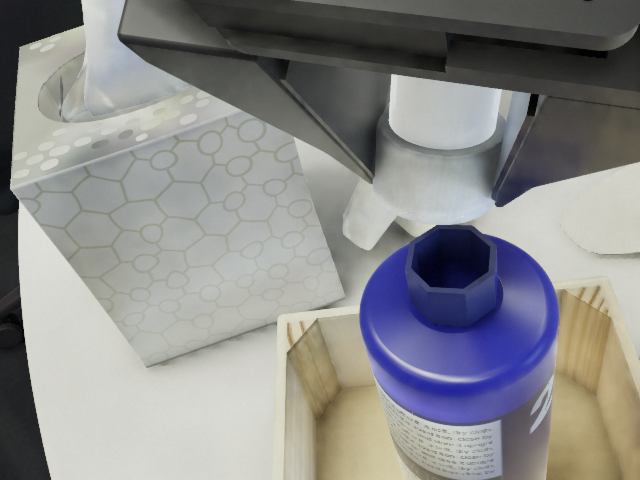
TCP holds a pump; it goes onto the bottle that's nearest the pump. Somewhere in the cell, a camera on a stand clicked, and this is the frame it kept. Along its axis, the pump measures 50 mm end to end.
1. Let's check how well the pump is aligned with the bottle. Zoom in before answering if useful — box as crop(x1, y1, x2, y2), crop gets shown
crop(230, 0, 590, 360)
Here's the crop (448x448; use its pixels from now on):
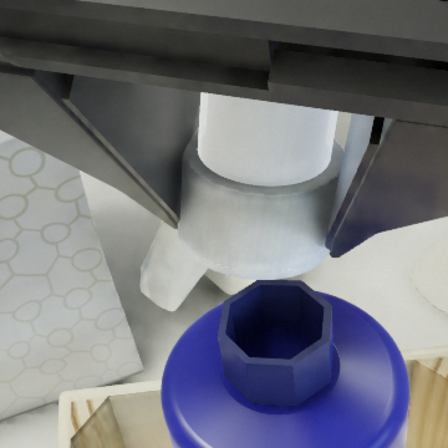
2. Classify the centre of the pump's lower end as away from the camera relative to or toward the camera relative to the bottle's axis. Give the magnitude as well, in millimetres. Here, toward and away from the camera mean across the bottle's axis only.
away, 6.7 mm
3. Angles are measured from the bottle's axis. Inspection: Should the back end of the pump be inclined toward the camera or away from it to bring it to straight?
The back end should be inclined 9° toward the camera.
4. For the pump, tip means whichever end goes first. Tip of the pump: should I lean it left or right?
Right.
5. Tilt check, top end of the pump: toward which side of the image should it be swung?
Left
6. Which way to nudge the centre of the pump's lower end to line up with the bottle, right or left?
right
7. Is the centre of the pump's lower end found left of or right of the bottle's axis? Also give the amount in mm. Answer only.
left, 1.9 mm
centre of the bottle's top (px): [274, 320]
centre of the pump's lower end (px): [254, 232]
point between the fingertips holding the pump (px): [255, 208]
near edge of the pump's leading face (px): [261, 280]
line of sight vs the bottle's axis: 40°
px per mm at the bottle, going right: 5.4
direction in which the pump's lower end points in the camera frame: [0.02, 0.77, 0.64]
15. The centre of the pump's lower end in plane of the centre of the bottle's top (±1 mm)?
no
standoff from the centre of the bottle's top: 17.1 mm
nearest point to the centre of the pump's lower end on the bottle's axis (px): [268, 258]
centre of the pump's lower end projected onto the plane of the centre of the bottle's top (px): [261, 295]
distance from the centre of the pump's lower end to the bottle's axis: 6.9 mm
